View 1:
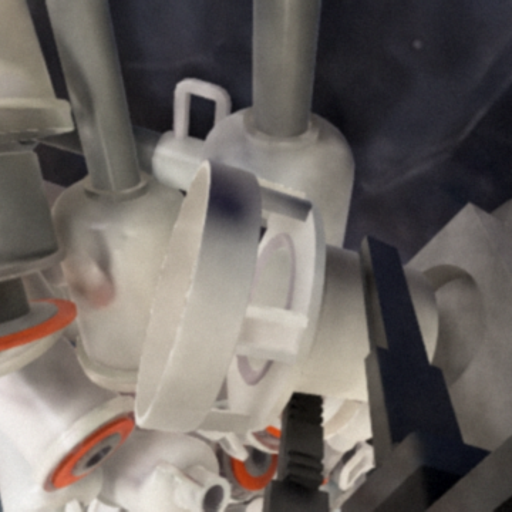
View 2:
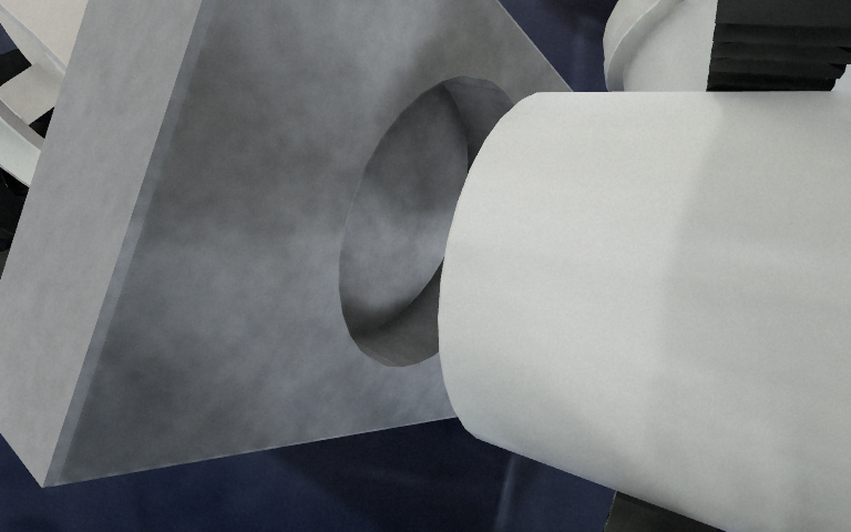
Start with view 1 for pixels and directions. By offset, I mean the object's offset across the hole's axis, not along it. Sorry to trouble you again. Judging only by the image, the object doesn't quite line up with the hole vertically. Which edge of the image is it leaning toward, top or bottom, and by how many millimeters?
Bottom, 7.2 mm
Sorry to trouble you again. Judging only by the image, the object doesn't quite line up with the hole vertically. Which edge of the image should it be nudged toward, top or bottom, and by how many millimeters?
Top, 7.2 mm
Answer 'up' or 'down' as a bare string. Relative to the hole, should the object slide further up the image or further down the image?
up
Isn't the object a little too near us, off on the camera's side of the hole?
Yes
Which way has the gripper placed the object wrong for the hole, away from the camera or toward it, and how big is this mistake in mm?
Toward the camera, 11.2 mm.
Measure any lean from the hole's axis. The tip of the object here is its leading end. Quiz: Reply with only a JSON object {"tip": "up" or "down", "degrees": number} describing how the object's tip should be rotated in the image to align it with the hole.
{"tip": "down", "degrees": 7}
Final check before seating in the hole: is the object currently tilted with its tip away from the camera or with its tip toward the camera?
It is tilted with its tip 7° toward the camera.
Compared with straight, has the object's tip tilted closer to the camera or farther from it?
Closer to the camera.
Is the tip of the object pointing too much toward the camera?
Yes
